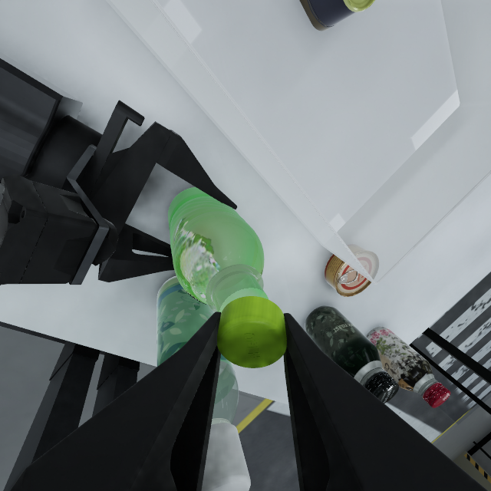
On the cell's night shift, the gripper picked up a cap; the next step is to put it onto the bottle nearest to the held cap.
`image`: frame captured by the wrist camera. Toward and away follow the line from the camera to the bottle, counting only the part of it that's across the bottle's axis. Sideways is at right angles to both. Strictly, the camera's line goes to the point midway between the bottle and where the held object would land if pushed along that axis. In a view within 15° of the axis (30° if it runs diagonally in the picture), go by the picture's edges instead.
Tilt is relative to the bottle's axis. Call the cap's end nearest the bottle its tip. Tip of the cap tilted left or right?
Right

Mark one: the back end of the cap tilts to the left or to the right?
left

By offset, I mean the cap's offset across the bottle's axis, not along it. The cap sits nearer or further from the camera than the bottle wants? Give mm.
Further, 2.8 mm.
